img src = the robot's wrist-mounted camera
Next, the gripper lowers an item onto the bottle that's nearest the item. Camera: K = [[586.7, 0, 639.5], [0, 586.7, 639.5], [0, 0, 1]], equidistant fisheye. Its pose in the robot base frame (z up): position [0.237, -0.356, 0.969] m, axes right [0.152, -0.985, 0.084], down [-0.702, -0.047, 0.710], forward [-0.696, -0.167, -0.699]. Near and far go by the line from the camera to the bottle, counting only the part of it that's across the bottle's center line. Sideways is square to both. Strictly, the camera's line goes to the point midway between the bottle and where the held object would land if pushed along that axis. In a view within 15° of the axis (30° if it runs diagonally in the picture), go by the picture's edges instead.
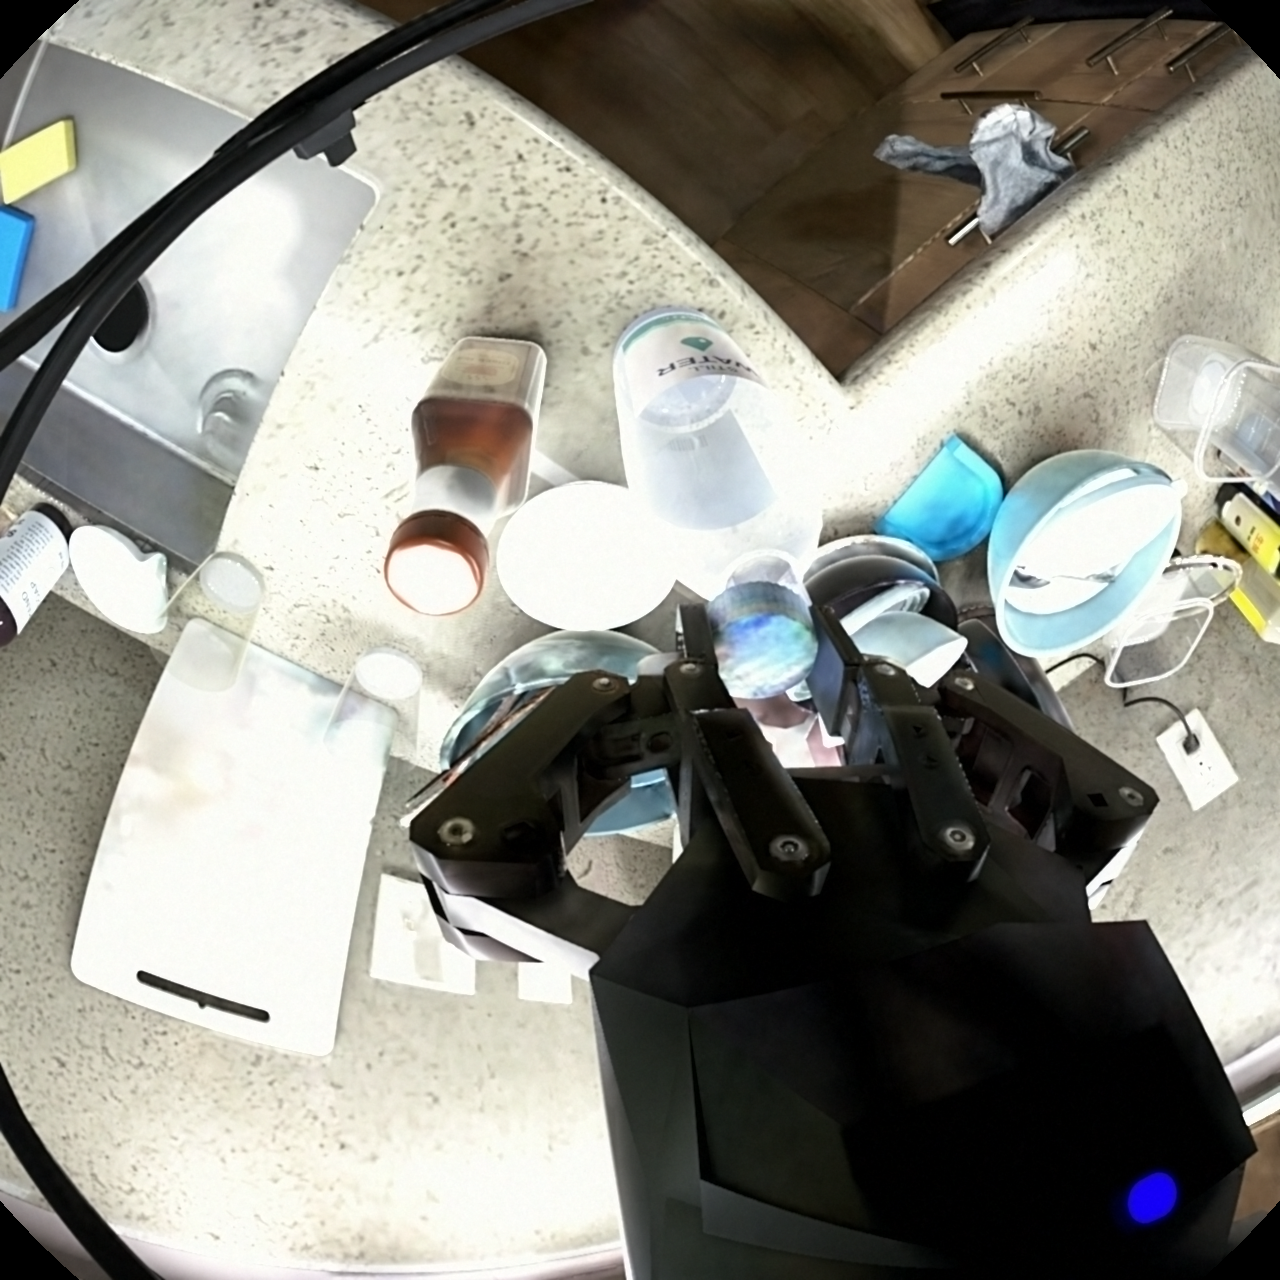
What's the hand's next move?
Tilt the item's back end 4 degrees to the right and 6 degrees away from the viewer, pivoting on its leading end. Move the item 6 mm to the right and 14 mm away from the viewer. Then push it straight on.
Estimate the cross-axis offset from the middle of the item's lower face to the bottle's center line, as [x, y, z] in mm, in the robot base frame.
[-9.2, -12.7, 0.0]
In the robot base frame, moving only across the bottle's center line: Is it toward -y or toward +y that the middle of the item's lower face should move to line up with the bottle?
-y
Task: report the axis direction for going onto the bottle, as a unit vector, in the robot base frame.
[0.00, 0.00, -1.00]
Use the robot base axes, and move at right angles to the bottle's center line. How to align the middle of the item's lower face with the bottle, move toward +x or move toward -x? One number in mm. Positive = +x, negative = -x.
-9
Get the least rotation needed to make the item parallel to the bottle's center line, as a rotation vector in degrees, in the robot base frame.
[6, -3, 0]
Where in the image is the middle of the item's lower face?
[754, 626]
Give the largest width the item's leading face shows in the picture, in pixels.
113 px
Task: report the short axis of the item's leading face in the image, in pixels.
85 px
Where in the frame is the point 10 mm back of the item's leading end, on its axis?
[758, 649]
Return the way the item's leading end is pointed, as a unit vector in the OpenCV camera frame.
[0.01, -0.66, 0.75]
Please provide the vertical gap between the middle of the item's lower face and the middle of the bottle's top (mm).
17 mm
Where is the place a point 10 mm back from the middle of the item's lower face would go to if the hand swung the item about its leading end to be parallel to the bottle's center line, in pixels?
[761, 651]
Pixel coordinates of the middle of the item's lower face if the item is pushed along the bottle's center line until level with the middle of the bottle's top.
[742, 588]
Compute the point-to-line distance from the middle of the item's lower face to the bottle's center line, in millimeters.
16 mm
